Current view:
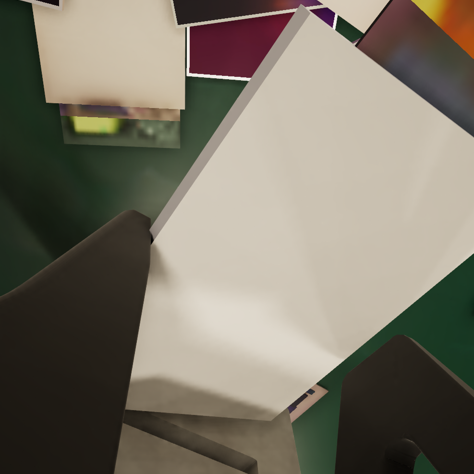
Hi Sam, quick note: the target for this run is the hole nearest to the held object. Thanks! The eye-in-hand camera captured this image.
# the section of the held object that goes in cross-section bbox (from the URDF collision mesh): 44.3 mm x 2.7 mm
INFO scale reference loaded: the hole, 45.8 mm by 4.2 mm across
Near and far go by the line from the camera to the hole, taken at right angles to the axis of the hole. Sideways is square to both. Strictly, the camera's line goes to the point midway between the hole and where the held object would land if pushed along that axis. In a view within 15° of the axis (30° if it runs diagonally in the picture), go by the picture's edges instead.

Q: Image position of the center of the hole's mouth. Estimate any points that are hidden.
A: (167, 431)
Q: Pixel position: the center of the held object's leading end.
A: (172, 406)
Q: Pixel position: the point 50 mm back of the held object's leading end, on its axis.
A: (369, 206)
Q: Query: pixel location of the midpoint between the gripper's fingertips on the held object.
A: (259, 306)
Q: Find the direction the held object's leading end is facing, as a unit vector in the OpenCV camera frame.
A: [-0.57, 0.68, 0.46]
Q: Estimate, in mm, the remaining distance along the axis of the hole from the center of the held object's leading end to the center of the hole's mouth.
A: 10.8 mm
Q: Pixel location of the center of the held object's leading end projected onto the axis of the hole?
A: (199, 399)
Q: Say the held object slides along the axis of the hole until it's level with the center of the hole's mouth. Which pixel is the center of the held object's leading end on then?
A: (139, 440)
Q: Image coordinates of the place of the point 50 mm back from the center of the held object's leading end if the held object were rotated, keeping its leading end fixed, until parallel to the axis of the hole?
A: (374, 197)
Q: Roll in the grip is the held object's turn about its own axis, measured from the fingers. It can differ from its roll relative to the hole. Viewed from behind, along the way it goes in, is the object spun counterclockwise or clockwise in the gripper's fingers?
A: counterclockwise
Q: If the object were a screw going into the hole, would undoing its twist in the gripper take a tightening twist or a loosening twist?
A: It would take a tightening twist of 16 degrees.
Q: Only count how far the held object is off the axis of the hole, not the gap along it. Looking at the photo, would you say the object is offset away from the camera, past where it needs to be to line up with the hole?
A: No
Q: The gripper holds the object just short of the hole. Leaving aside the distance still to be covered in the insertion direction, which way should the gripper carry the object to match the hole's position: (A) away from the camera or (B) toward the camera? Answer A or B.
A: A
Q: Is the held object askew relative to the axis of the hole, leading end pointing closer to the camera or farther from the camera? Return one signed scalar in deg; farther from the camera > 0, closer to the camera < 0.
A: +8
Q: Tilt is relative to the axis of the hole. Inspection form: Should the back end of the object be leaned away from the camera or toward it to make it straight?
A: The back end should be leaned 8° away from the camera.
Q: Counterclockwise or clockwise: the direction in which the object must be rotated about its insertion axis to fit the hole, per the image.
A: clockwise
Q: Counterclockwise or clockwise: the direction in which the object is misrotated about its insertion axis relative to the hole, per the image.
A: counterclockwise
